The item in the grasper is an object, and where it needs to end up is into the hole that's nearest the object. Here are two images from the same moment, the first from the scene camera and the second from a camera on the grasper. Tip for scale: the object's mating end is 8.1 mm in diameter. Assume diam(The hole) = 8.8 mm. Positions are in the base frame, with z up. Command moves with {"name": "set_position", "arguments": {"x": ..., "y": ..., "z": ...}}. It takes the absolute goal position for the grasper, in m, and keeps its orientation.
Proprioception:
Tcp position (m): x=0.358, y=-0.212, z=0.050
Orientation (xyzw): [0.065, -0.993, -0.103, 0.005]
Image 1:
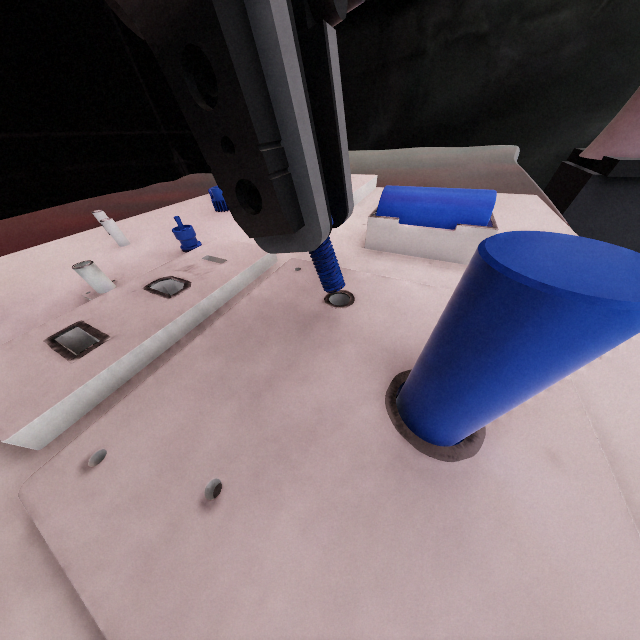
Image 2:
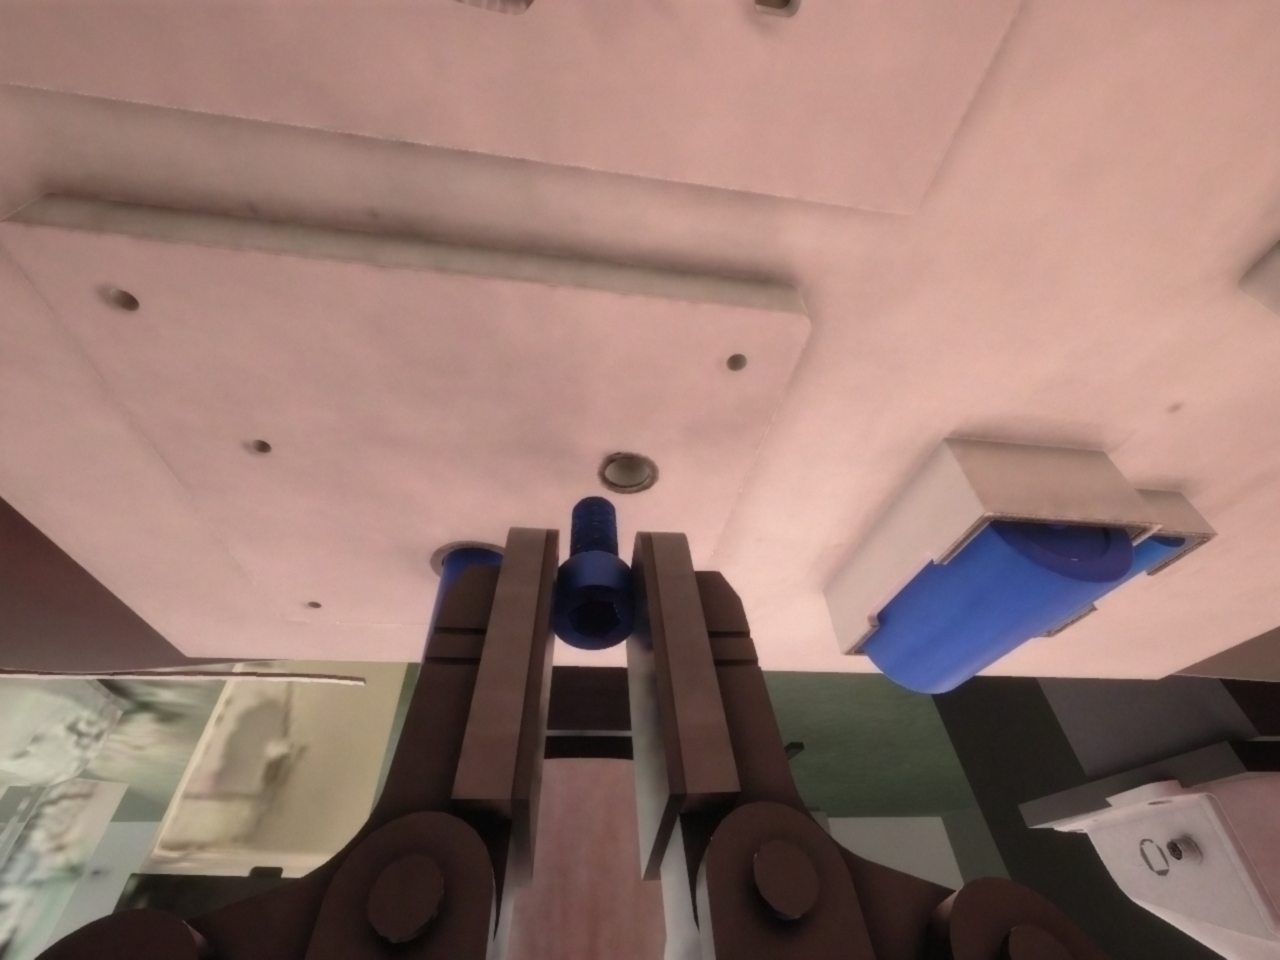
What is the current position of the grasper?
x=0.358, y=-0.212, z=0.050
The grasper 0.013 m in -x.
{"name": "set_position", "arguments": {"x": 0.345, "y": -0.212, "z": 0.050}}
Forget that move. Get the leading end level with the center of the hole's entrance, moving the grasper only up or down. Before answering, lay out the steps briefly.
Now at x=0.358, y=-0.212, z=0.050
Move by x=0.000, y=0.000, z=-0.010
x: 0.358 + 0.000 = 0.358
y: -0.212 + 0.000 = -0.212
z: 0.050 - 0.010 = 0.040
Answer: {"name": "set_position", "arguments": {"x": 0.358, "y": -0.212, "z": 0.040}}
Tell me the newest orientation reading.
[0.065, -0.993, -0.103, 0.005]
